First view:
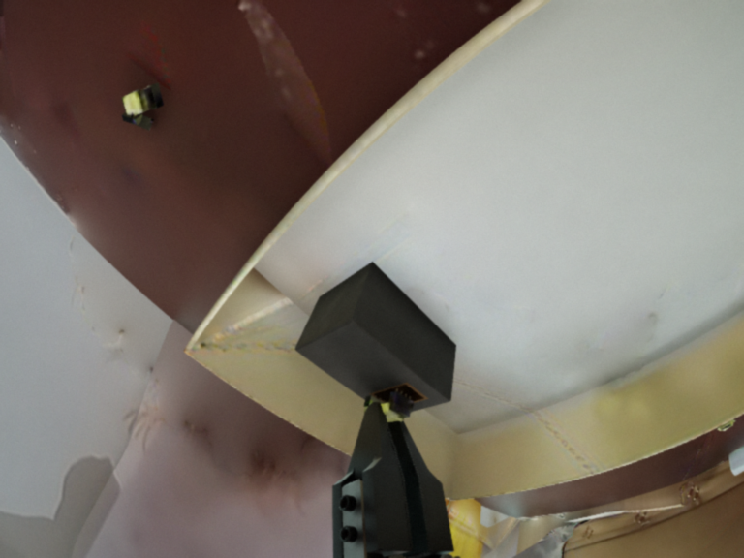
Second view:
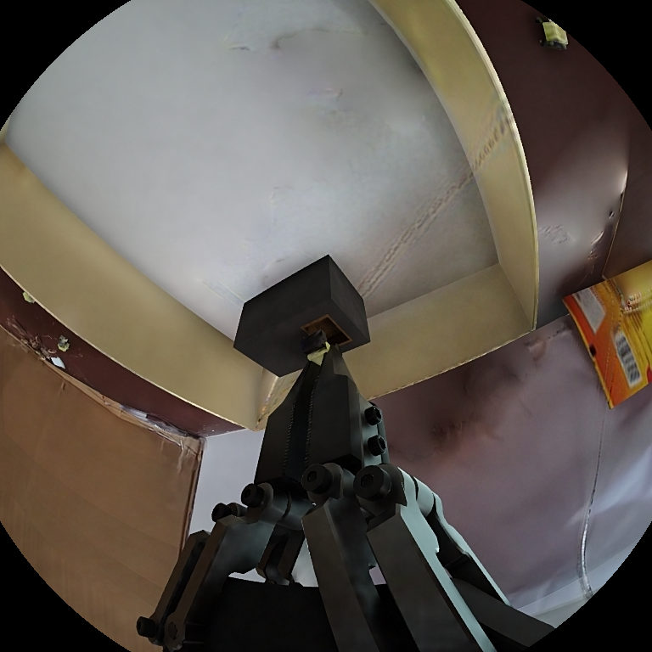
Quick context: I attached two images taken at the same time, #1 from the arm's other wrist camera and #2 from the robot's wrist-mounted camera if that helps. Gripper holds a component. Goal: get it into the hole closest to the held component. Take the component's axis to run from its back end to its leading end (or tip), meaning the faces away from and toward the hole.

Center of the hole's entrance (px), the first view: (398, 396)
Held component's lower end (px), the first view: (390, 395)
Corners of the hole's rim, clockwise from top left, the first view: (373, 394), (405, 384), (424, 398), (391, 407)
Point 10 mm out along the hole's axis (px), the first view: (393, 418)
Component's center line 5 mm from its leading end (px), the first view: (388, 406)
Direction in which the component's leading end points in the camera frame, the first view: [0.21, -0.74, 0.64]
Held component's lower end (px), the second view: (320, 340)
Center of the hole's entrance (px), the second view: (327, 334)
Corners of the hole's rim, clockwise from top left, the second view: (304, 328), (327, 317), (349, 339), (327, 348)
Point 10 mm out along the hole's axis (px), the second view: (328, 353)
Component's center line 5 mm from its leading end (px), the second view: (322, 349)
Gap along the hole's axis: 1.4 mm
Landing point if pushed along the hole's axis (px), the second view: (320, 338)
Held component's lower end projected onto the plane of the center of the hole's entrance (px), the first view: (391, 392)

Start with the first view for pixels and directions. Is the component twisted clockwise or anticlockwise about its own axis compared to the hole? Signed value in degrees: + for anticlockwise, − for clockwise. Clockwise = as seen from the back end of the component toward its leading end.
-3

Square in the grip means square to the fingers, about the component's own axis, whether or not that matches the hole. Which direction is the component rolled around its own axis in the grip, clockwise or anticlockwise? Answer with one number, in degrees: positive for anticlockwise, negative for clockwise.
-5

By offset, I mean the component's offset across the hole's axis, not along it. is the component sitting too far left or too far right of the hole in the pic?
too far left

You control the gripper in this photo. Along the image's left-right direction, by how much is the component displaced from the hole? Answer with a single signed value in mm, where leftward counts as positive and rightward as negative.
+3.2 mm

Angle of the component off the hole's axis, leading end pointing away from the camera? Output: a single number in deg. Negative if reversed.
-8

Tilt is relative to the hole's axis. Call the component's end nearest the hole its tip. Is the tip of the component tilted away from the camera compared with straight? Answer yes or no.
no

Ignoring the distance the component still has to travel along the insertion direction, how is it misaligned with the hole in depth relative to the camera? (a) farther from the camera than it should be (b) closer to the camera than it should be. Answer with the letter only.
b

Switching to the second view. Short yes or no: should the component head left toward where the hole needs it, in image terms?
No
